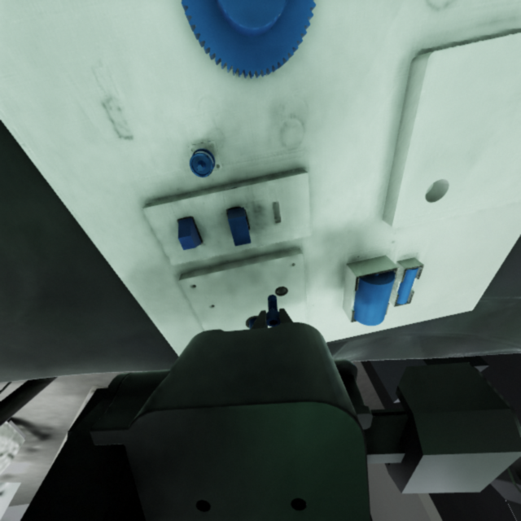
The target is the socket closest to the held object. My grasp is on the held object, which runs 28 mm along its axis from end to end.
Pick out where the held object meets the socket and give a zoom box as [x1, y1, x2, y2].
[220, 230, 320, 330]
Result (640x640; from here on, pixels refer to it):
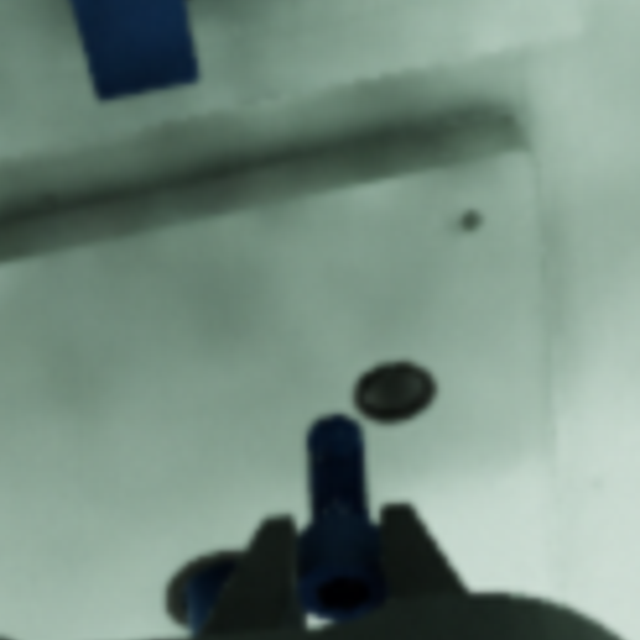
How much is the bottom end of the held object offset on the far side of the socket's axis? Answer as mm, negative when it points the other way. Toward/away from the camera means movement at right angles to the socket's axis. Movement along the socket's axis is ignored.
-6
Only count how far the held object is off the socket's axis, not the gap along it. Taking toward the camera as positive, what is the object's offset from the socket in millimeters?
6 mm
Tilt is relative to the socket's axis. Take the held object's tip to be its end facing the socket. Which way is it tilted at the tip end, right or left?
right
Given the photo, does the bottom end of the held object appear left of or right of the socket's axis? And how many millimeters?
Left, 10 mm
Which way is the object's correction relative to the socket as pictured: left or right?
Right
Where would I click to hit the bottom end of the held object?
(334,432)
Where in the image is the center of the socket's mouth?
(394,392)
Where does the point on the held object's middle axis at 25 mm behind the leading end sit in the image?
(342,575)
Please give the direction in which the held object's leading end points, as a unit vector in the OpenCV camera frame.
[0.00, -0.58, 0.81]
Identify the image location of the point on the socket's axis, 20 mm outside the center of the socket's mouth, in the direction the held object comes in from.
(424,492)
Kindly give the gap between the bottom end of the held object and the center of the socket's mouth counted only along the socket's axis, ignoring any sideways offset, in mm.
10 mm
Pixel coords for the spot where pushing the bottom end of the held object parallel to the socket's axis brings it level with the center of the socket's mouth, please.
(322,381)
